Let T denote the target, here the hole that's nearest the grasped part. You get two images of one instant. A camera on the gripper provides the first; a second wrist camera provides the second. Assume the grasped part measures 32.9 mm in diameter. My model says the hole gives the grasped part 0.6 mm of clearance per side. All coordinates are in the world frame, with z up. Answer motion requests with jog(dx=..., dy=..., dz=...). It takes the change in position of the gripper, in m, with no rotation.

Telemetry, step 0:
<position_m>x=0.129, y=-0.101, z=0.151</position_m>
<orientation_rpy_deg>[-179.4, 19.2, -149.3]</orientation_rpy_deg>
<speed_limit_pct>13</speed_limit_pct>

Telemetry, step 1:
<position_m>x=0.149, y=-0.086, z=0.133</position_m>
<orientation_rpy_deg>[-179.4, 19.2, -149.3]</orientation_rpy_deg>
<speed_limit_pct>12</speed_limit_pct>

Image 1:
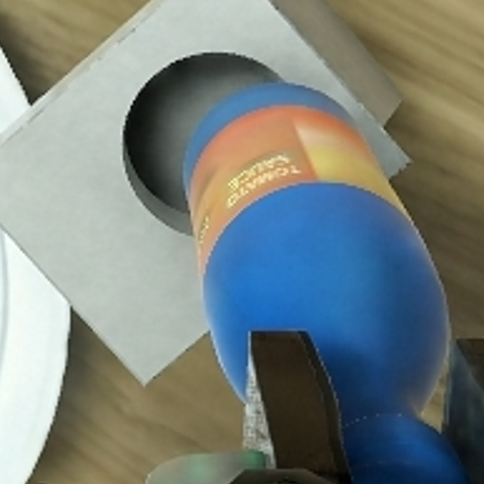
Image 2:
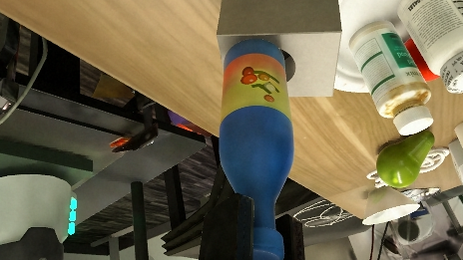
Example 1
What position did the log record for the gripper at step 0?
x=0.129, y=-0.101, z=0.151
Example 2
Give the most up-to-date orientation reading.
[-179.4, 19.2, -149.3]
